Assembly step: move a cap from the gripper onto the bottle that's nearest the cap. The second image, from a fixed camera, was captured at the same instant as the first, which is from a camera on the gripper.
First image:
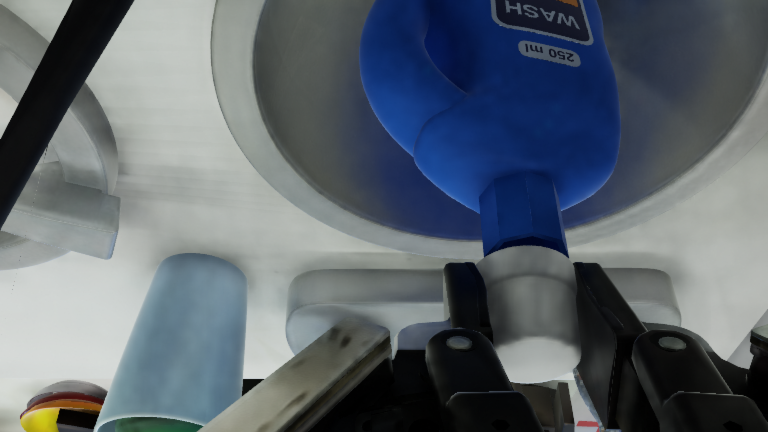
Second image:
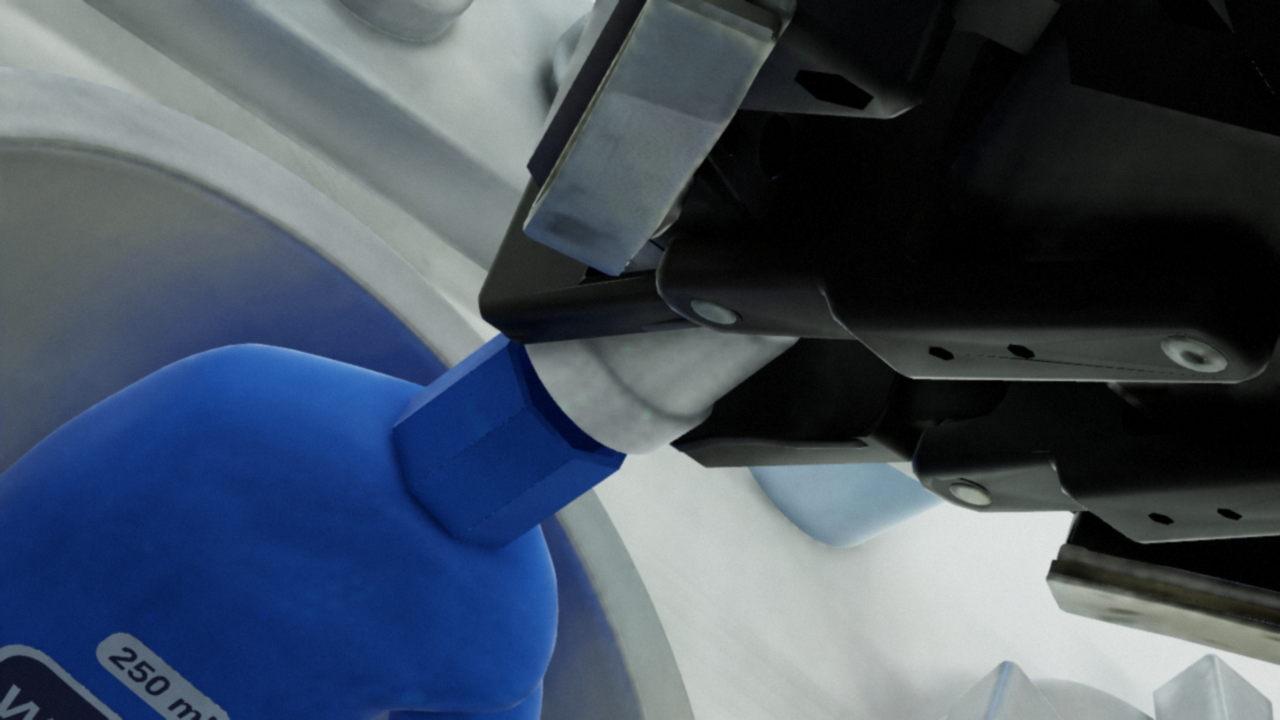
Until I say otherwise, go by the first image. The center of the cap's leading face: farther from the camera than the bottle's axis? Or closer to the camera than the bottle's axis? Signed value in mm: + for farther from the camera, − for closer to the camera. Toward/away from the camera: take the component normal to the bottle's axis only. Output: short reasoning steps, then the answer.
The first image: leading end at (521, 277), bottle at (526, 257)
The second image: leading end at (596, 355), bottle at (573, 390)
Let g be the gap along the axis, d the offset away from the first image's camera, and s the offset to the right in the first image
s ≈ -1.8 mm
In the first image it looks 4.5 mm out along the axis: 0.82 g + 0.57 d = 4.5
In the second image it looks -1.8 mm across the axis (down is positive): -0.75 d - 0.66 s = -1.8
Solving: g = 2.7 mm, d = 4.0 mm
=> 4.0
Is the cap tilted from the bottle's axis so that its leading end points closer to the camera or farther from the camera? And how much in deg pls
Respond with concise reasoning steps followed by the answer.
If it were straight, the cap would be seen about 57° from end-on
It's seen about 55° from end-on
Its tail end leans 57 - 55 = 2° closer to the camera, so its leading end points farther from the camera
=> 2° farther
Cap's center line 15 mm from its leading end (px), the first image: (528, 331)
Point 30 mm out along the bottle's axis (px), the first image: (542, 373)
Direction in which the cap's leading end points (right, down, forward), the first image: [0.02, -0.76, 0.65]
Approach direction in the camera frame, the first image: [0.01, -0.78, 0.63]
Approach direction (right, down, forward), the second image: [-0.71, 0.50, 0.50]
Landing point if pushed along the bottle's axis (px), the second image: (579, 367)
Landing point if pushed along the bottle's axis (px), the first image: (520, 268)
